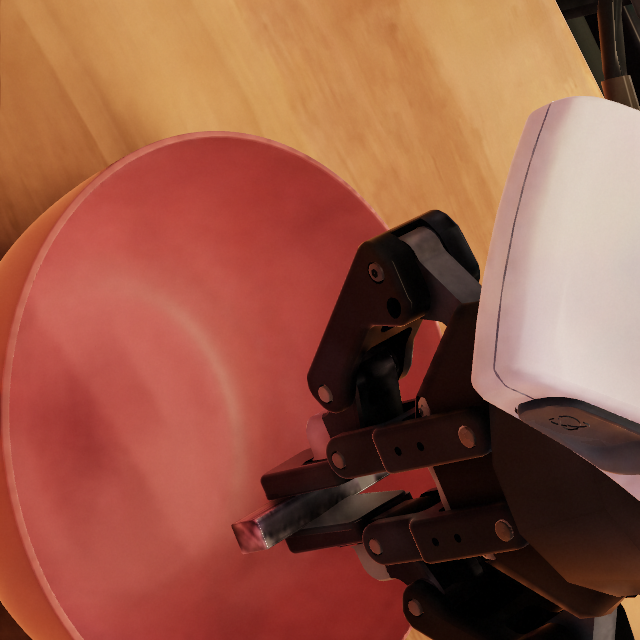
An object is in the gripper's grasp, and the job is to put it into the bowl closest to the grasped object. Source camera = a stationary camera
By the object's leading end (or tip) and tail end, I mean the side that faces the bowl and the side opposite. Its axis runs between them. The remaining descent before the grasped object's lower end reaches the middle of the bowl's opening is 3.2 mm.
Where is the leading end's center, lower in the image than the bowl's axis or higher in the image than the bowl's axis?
Lower
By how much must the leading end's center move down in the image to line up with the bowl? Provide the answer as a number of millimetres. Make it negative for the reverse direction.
-21.4
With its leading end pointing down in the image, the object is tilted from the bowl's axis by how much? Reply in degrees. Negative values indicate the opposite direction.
4
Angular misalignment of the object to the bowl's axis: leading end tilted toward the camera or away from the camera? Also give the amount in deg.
1° away
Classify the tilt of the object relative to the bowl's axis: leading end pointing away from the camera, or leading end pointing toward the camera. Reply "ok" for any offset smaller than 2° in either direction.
ok
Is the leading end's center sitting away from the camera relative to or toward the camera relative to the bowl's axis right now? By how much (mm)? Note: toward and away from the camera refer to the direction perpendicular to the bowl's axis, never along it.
13.6 mm away
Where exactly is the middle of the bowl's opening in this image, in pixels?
[252, 428]
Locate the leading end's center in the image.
[302, 499]
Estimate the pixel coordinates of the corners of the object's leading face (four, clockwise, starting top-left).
[229, 524], [360, 446], [371, 475], [241, 555]
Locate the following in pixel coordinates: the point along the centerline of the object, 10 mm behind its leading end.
[326, 495]
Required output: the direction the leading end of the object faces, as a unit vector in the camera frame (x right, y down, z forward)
[-0.67, 0.18, 0.72]
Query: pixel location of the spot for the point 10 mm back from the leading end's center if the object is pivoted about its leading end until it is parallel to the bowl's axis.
[326, 497]
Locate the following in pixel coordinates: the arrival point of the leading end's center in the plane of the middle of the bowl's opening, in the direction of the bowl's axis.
[295, 499]
